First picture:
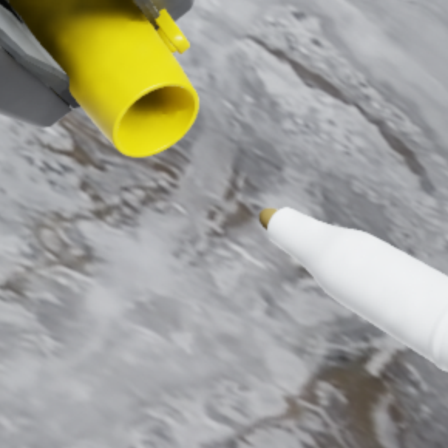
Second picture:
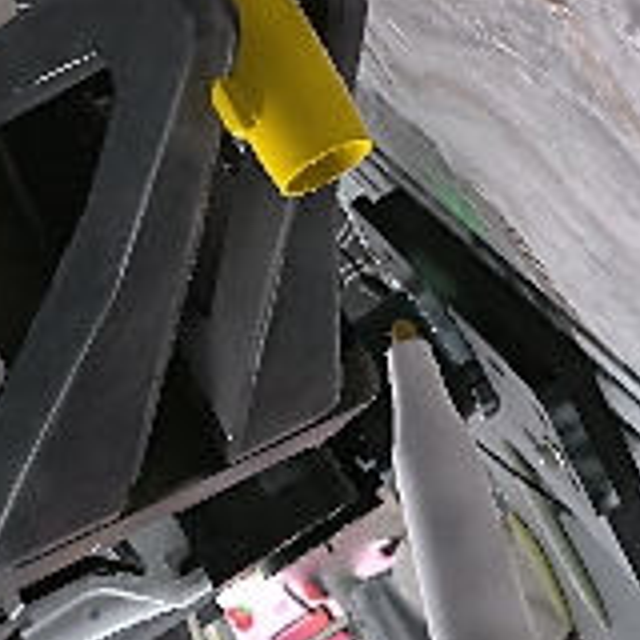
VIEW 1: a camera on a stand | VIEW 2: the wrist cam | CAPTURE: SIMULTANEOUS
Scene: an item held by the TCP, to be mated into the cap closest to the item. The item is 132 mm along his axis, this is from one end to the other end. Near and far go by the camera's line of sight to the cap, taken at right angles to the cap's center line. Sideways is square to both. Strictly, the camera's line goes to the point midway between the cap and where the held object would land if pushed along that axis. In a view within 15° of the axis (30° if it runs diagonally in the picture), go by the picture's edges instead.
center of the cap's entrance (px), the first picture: [156, 120]
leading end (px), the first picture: [261, 213]
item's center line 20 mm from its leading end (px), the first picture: [395, 292]
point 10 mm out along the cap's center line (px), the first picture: [198, 177]
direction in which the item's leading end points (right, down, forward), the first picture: [-0.65, -0.40, 0.64]
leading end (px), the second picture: [400, 319]
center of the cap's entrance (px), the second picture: [328, 167]
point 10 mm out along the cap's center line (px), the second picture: [376, 250]
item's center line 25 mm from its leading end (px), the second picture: [470, 591]
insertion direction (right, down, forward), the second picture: [-0.46, -0.82, 0.34]
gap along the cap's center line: 17.6 mm
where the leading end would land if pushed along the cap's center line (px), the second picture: [313, 166]
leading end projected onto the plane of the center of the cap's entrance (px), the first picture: [185, 111]
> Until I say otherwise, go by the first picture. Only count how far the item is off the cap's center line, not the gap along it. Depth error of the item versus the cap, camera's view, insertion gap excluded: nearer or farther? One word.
farther
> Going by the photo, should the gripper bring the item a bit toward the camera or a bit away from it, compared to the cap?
A bit toward the camera, 1.7 mm.
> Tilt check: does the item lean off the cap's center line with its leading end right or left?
left
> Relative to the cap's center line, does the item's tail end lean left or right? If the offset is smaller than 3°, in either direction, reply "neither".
right
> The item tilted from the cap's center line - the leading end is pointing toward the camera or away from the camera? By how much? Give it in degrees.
away, 1.1°
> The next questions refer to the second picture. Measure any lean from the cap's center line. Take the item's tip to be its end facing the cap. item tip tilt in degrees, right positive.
14.6
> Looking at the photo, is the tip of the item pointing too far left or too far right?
It's pointing too far right.
